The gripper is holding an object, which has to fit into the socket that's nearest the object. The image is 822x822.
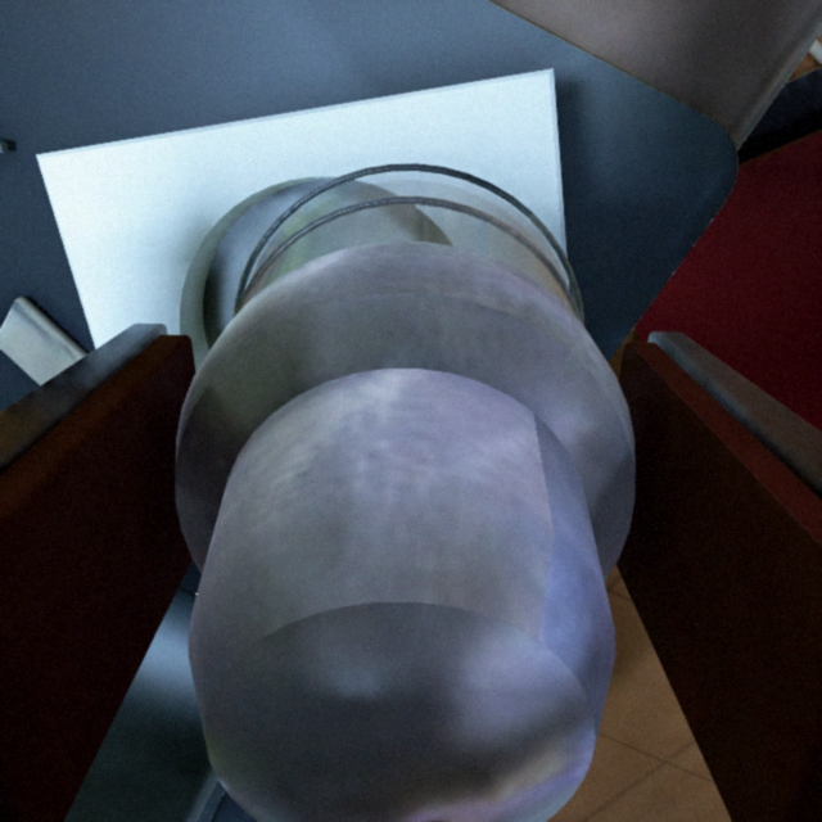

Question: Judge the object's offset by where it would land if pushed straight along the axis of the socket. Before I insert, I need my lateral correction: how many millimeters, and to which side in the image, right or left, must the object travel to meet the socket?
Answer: 14.3 mm, left

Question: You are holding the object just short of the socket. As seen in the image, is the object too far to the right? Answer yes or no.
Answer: Yes

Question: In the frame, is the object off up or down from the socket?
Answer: up

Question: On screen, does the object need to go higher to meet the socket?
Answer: No

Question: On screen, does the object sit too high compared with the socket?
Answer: Yes

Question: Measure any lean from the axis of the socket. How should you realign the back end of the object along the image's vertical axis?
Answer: Tilt it up
